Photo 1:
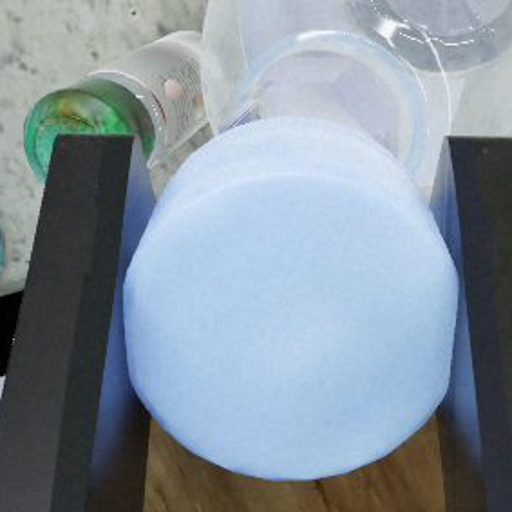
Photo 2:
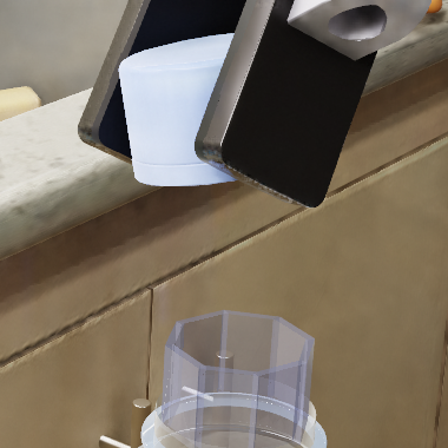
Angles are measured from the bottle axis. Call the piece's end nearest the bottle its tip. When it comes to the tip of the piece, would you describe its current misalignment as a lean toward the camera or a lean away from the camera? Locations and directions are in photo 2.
Toward

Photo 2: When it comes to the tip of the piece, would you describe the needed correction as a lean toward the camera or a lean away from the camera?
Away

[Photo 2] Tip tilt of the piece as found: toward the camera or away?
As found, the tip is tilted 9° toward the camera.

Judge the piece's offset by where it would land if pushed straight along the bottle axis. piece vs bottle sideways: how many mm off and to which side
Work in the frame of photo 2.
3.7 mm, left

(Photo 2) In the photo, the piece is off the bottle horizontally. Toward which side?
The left side

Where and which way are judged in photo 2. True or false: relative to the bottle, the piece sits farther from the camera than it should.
True

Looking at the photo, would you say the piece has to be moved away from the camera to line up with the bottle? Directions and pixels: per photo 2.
No

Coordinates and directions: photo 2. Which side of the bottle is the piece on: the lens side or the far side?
the far side

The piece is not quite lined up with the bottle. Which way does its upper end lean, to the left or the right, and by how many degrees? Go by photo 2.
To the left, 12°

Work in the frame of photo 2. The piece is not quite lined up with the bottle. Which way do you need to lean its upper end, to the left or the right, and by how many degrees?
To the right, 12°
